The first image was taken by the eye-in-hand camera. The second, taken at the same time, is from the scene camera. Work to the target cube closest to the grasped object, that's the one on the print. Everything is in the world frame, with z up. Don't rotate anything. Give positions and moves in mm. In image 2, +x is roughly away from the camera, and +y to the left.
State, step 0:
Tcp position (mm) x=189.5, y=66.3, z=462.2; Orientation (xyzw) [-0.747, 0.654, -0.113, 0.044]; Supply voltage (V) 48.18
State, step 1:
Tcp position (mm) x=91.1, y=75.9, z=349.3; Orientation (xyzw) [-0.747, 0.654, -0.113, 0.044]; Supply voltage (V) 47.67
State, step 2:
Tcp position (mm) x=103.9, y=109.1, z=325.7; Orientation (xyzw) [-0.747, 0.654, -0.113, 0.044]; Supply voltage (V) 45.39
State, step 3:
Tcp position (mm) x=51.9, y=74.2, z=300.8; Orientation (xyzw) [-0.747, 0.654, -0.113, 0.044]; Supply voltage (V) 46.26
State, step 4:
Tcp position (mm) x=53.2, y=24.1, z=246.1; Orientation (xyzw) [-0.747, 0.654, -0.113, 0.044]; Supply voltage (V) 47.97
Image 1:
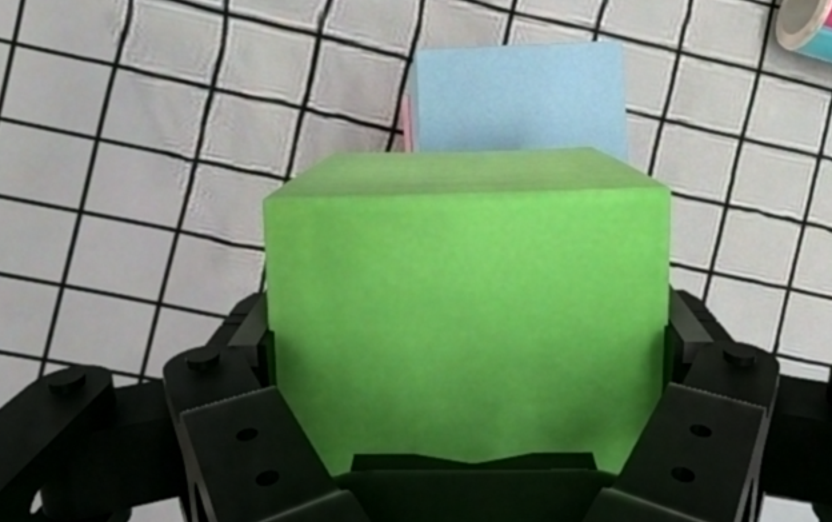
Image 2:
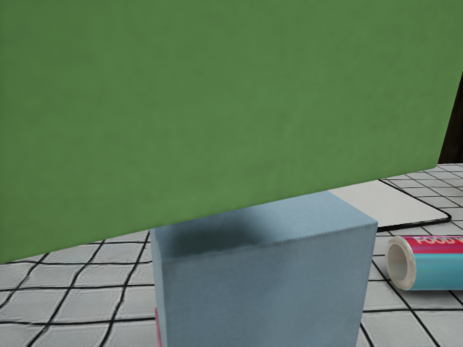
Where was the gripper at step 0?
x=189.5, y=66.3, z=462.2
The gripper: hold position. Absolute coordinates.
x=53.2, y=24.1, z=246.1
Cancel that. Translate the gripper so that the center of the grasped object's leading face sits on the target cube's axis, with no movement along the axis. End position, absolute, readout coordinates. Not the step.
x=89.8, y=4.1, z=246.1
